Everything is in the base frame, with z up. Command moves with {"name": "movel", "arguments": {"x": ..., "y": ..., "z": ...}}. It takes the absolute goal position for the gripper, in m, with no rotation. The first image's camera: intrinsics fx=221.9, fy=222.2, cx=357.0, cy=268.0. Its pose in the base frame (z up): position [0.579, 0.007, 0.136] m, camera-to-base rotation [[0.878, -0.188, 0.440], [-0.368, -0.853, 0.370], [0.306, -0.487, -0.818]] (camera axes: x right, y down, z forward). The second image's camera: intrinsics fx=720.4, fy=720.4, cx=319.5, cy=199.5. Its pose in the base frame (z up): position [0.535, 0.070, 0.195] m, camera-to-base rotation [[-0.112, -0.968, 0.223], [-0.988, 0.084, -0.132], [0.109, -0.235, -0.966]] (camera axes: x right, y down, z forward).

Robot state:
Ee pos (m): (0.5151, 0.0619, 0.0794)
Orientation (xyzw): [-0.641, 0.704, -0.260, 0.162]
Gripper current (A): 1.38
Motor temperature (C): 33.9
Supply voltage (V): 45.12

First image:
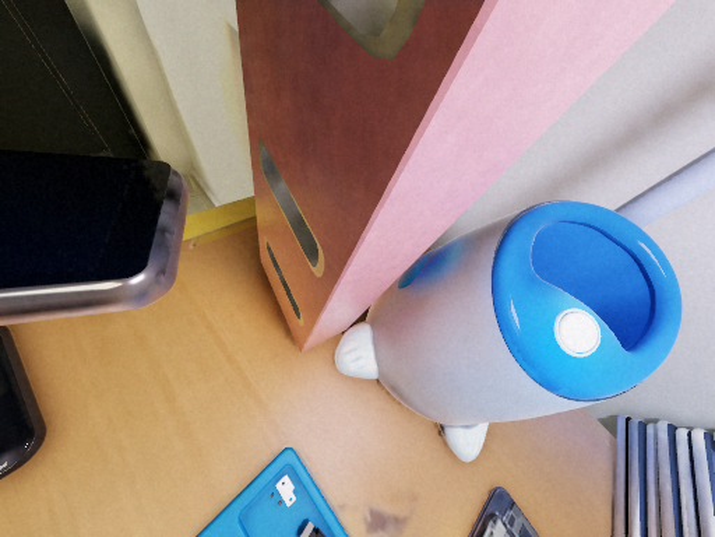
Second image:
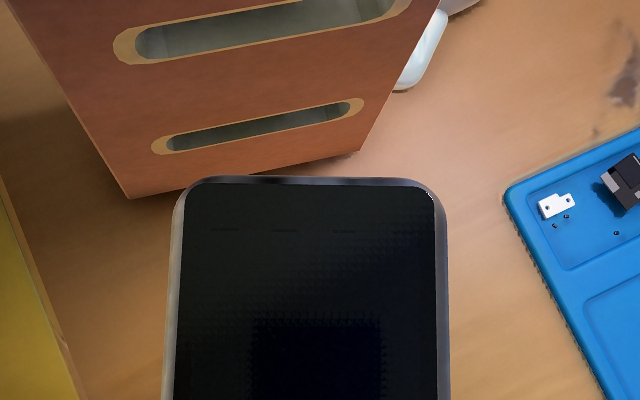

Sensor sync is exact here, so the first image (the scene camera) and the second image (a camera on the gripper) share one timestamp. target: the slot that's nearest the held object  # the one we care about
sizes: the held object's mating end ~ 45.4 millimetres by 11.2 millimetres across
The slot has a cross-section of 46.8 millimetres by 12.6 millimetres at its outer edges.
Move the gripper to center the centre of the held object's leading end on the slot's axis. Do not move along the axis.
{"name": "movel", "arguments": {"x": 0.5150, "y": 0.0623, "z": 0.0798}}
